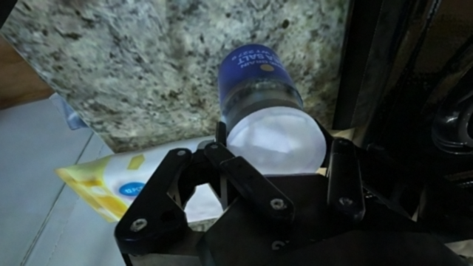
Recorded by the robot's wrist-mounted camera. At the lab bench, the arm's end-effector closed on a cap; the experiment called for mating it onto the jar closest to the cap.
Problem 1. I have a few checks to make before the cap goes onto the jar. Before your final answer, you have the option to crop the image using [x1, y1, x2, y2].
[190, 60, 330, 200]
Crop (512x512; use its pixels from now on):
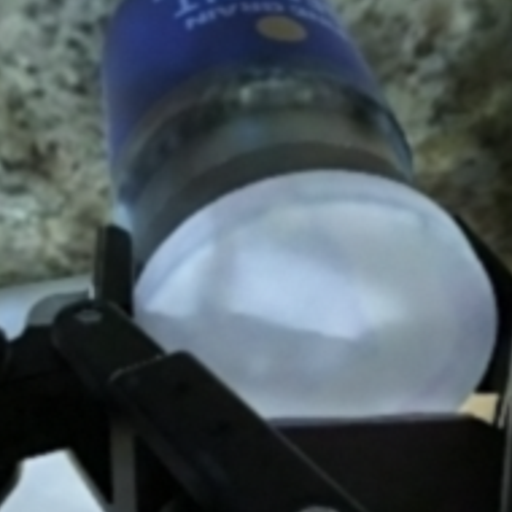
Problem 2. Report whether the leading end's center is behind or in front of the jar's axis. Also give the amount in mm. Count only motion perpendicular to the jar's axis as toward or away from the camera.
Behind, 3 mm
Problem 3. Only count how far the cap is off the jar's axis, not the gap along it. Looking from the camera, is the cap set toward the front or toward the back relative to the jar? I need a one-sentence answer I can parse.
It is set toward the back.
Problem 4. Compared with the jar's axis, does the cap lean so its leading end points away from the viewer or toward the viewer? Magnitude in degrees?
Away, 10°
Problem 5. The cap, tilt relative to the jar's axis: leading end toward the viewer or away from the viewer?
Away
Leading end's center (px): (300, 325)
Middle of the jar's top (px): (279, 262)
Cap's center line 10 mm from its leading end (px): (311, 360)
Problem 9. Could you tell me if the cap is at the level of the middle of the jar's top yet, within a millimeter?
No
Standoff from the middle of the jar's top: 15 mm
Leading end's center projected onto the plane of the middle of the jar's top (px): (283, 271)
